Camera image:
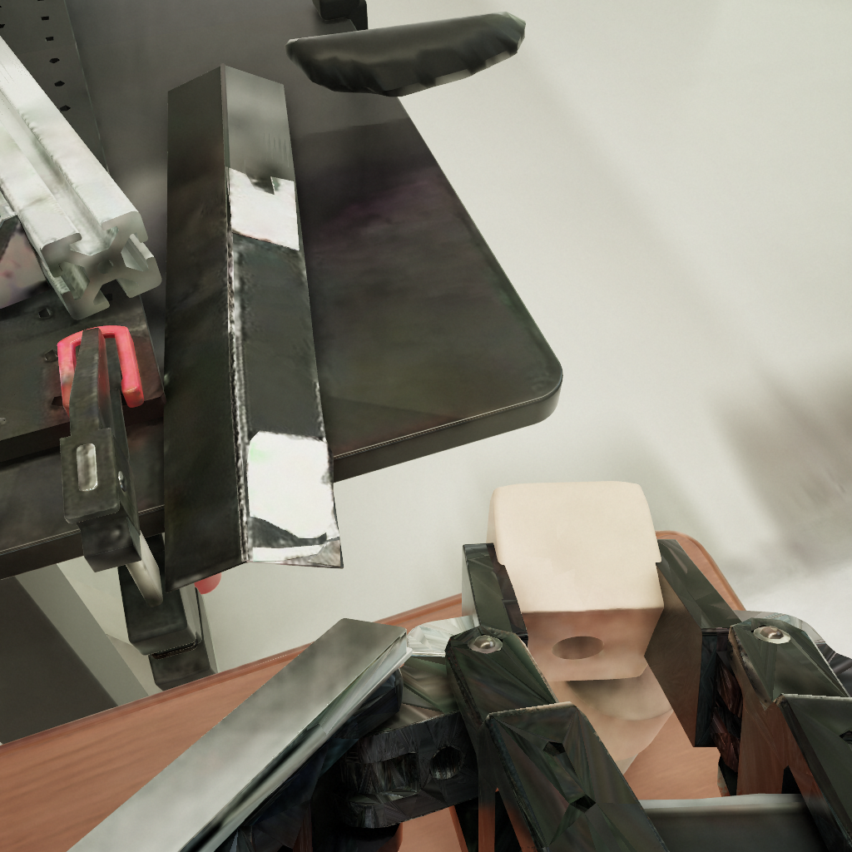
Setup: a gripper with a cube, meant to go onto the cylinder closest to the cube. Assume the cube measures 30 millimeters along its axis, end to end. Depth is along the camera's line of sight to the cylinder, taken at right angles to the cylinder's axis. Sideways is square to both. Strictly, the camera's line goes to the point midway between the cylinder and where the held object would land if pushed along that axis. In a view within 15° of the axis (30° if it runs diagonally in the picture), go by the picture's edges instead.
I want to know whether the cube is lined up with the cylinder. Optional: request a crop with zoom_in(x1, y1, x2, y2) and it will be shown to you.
zoom_in(230, 352, 730, 852)
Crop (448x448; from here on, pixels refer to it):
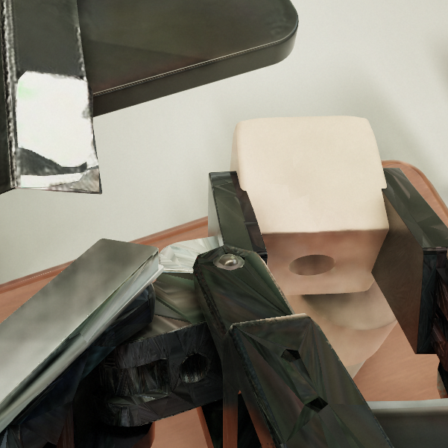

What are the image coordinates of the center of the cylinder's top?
(352, 267)

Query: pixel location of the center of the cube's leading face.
(295, 239)

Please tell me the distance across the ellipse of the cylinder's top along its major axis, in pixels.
131 px

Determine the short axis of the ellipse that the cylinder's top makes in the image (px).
112 px

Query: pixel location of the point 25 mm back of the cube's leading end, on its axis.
(309, 182)

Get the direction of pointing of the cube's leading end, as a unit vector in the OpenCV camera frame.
[0.00, 0.64, 0.76]

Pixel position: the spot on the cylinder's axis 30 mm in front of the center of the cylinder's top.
(380, 206)

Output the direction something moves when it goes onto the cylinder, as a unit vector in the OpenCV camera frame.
[0.00, 0.61, 0.79]

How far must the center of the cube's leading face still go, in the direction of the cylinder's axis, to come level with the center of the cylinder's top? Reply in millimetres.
2.1 mm

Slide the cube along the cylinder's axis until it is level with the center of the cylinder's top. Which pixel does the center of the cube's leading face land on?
(294, 242)

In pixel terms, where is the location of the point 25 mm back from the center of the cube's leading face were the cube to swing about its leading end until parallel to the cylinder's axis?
(309, 186)

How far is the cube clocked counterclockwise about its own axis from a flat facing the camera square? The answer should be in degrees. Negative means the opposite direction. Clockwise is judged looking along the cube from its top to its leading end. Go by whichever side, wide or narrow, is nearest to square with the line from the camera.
20

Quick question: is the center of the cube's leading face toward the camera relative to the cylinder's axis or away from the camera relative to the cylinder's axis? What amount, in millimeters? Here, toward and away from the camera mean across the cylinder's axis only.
away, 0.1 mm

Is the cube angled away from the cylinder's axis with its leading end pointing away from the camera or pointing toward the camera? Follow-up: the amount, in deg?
toward, 2 degrees

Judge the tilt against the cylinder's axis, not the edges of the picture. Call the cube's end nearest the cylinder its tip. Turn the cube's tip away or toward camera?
away
